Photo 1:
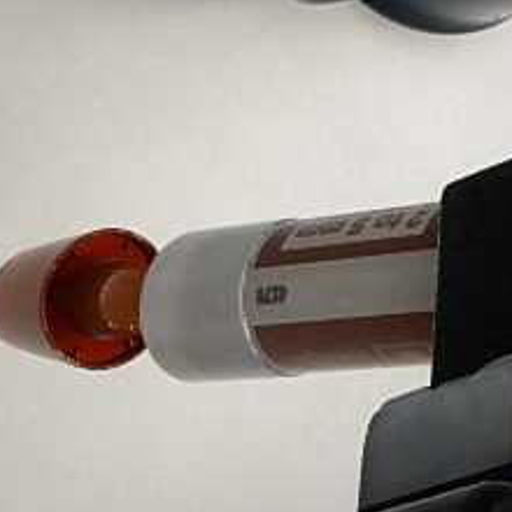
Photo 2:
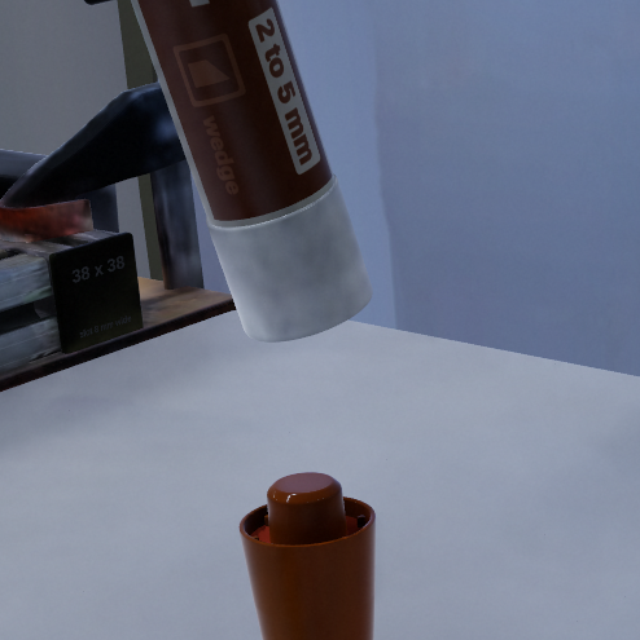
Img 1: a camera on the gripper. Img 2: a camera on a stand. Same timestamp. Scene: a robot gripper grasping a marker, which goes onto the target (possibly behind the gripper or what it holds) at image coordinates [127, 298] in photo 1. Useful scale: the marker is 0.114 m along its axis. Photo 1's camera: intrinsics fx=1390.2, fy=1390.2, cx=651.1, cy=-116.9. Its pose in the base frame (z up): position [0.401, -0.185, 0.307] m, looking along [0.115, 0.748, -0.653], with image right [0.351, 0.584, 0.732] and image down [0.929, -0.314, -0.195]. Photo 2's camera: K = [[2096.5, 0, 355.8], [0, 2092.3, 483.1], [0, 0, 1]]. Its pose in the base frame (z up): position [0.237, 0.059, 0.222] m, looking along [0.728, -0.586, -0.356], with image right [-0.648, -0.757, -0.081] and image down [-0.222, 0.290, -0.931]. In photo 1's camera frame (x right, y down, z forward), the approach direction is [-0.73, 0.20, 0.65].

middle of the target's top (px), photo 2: (303, 482)
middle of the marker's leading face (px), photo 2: (309, 311)
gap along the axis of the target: 23.7 mm

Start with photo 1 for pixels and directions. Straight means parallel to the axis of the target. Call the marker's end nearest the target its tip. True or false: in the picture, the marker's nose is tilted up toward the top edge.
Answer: False

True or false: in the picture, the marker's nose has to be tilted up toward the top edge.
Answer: True

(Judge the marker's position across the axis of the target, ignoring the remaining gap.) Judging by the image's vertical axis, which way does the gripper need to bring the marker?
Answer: Up
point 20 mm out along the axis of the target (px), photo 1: (204, 298)

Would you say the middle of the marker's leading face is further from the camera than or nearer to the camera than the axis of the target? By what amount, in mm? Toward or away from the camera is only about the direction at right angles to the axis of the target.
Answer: nearer, 3.0 mm
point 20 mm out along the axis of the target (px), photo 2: (290, 342)

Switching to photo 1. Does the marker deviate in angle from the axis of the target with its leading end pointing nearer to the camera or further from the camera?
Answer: nearer

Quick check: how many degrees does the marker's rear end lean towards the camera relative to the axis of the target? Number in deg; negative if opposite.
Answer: -13
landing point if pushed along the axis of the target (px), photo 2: (324, 477)
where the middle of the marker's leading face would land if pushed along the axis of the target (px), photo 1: (105, 305)
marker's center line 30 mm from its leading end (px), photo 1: (386, 286)
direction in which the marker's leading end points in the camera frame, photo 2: [0.29, 0.85, 0.44]
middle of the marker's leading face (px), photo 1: (197, 305)

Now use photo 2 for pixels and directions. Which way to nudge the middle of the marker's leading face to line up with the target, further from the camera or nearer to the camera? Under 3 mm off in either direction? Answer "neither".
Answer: neither

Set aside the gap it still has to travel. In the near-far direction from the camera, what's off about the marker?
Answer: It's too far from the camera.
